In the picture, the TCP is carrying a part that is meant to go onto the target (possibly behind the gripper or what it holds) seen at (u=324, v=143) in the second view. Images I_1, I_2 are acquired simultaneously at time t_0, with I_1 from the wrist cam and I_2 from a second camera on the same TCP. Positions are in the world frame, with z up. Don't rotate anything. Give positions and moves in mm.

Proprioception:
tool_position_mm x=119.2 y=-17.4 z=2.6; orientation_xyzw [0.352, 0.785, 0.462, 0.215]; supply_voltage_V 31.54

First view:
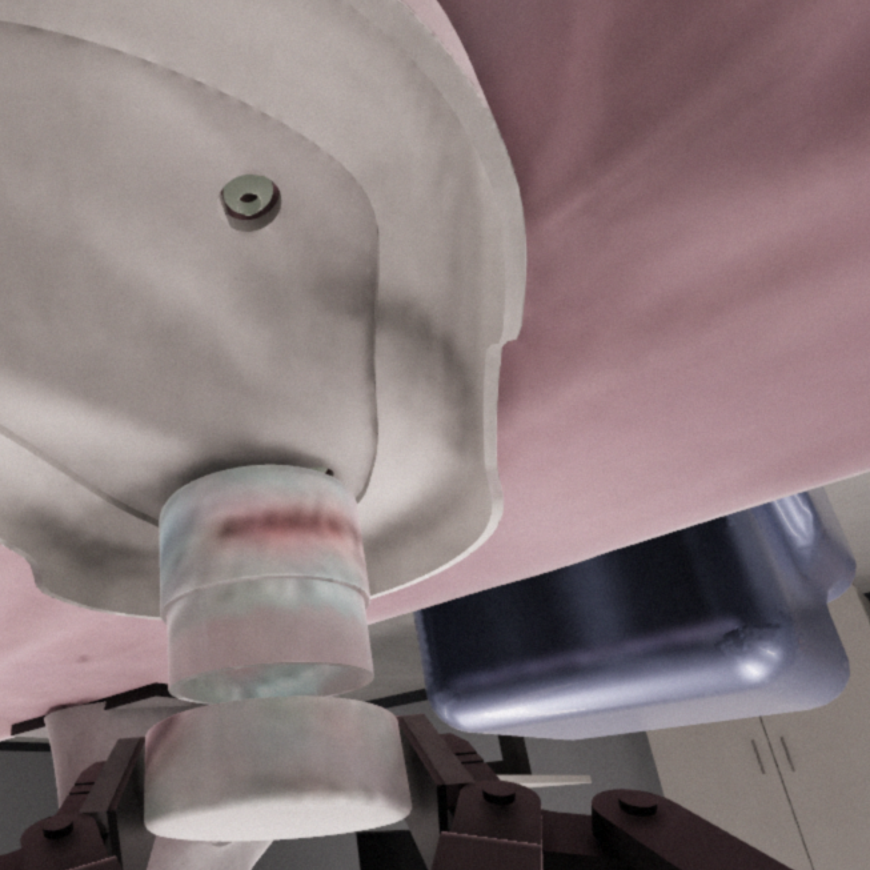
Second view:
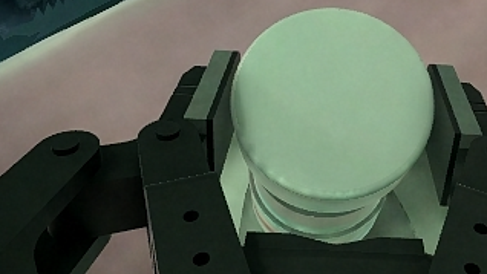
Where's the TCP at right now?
x=119.2 y=-17.4 z=2.6
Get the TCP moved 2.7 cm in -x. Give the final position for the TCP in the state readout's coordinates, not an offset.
x=92.2 y=-17.4 z=2.6
